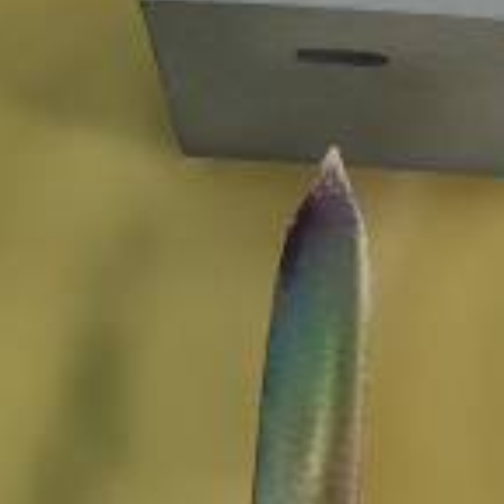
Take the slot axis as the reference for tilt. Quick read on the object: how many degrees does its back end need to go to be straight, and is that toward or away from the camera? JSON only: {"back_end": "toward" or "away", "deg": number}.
{"back_end": "away", "deg": 9}
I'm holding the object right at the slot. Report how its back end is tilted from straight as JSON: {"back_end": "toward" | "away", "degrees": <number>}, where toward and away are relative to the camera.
{"back_end": "toward", "degrees": 9}
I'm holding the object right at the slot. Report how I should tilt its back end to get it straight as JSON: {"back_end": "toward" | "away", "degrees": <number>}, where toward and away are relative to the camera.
{"back_end": "away", "degrees": 9}
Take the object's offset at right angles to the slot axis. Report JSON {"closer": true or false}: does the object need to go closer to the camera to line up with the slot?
{"closer": true}
